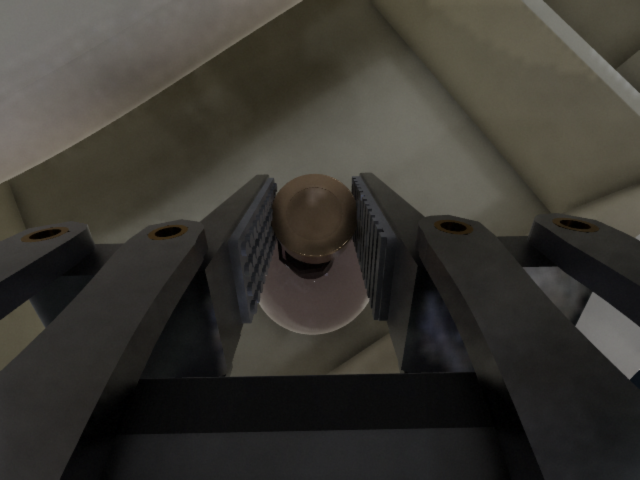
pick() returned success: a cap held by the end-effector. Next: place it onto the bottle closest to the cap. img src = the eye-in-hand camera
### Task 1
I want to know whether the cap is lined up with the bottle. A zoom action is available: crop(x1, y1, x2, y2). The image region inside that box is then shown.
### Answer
crop(210, 150, 360, 300)
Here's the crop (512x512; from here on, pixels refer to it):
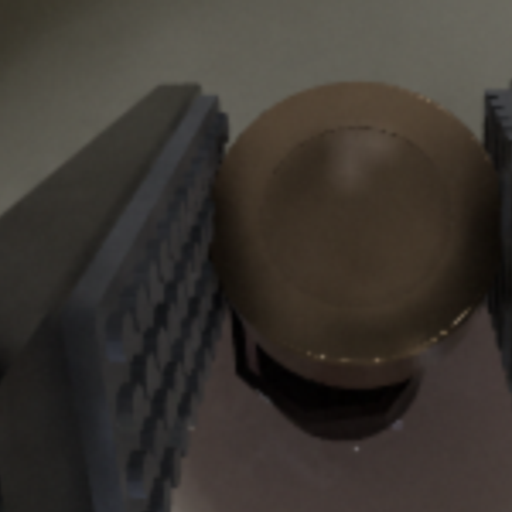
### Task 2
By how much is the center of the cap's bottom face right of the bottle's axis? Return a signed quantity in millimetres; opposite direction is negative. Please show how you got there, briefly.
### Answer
Leading end at [359, 259], bottle at [330, 320]
Gap along the axis ≈ 1.9 mm
Pushed straight on, it lands at [359, 263]
Its miss has a component of 28.7 px right
Scale that way ≈ 8.92 px/mm
Offset = 28.7 / 8.92 = 3.2 mm
=> 3.2
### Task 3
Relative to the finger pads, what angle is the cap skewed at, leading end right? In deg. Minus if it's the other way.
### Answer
0
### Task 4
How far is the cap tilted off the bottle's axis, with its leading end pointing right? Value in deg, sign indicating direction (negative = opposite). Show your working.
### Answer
Leading end at [359, 259]
10 mm back along its center line: [357, 230]
If it were straight, that would be at [355, 232]
The difference has a component of 2.0 px right
At about 9.92 px/mm, that's 2.0 / 9.92 = 0.2 mm
Its upper end leans asin(0.2 / 10) = 1° that way, so its leading end points left
=> -1
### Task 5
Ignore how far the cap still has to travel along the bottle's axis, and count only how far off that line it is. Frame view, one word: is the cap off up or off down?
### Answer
up
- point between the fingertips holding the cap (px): [357, 192]
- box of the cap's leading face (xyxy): [228, 137, 490, 389]
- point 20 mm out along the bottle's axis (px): [316, 274]
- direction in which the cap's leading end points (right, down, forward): [0.00, 0.24, 0.97]
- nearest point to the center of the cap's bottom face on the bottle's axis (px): [329, 317]
